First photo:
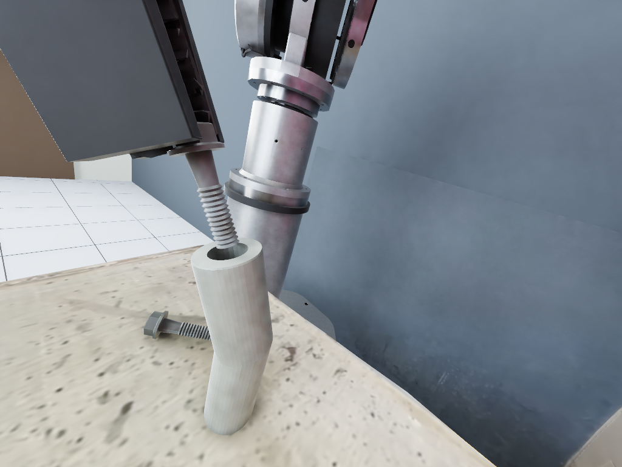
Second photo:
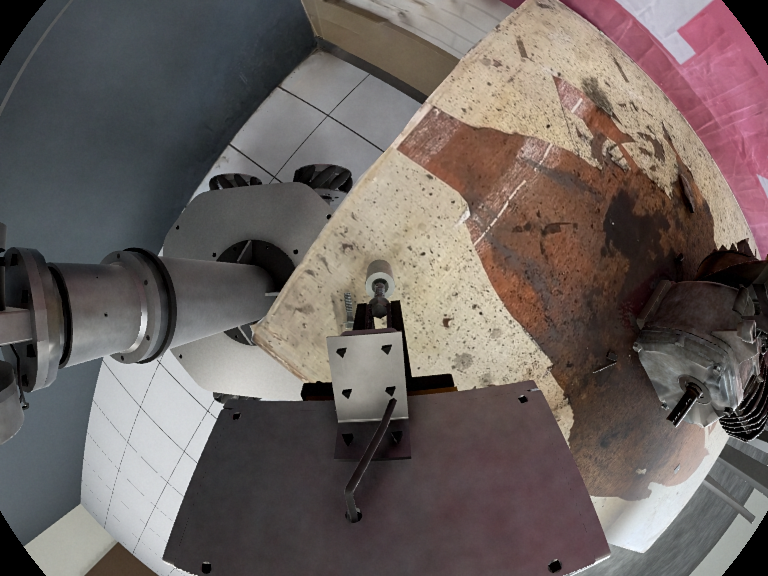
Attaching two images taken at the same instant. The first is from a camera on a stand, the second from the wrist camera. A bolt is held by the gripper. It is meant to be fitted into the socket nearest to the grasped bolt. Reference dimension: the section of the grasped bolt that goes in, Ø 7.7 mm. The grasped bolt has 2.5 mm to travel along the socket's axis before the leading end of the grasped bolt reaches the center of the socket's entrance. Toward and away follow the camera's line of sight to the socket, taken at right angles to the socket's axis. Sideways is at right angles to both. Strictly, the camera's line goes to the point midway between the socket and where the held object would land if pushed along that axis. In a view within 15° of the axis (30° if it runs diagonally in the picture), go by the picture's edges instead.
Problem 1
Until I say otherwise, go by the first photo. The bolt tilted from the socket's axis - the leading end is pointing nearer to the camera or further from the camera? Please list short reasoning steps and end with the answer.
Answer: If it were straight, the bolt would be seen about 67° from end-on
It's seen about 71° from end-on
Its rear end leans 71 - 67 = 4° further from the camera, so its leading end points nearer to the camera
Final answer: Nearer
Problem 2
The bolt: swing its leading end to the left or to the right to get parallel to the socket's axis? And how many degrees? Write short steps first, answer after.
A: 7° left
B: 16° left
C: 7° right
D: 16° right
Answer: Leading end at (228, 243)
30 mm back along its center line: (198, 152)
If it were straight, that would be at (211, 150)
The difference has a component of 13.3 px to the left
At about 3.71 px/mm, that's 13.3 / 3.71 = 3.6 mm
Its rear end leans asin(3.6 / 30) = 7° that way, so its leading end points to the right
Final answer: A
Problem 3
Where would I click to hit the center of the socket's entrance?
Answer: (228, 250)
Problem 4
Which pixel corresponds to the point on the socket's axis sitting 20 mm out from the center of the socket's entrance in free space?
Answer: (217, 193)
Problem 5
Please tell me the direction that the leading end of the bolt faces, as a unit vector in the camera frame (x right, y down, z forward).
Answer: [0.16, 0.92, 0.36]
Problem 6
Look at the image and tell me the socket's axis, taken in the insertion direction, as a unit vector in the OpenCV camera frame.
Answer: [0.02, 0.93, 0.38]
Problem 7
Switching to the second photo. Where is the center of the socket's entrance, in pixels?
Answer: (380, 286)
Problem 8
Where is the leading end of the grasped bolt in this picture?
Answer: (379, 287)
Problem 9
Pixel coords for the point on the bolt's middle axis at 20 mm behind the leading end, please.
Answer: (379, 299)
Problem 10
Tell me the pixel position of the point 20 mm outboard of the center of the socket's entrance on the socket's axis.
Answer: (380, 295)
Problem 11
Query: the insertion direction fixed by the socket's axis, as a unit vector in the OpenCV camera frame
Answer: [-0.02, -0.32, 0.95]
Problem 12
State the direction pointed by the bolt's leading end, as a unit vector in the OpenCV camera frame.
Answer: [0.00, -0.45, 0.90]
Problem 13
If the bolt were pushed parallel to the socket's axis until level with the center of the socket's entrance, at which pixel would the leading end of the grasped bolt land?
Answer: (379, 286)
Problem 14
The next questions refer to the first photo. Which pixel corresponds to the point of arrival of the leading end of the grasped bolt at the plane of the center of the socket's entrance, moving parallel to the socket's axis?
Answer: (229, 250)
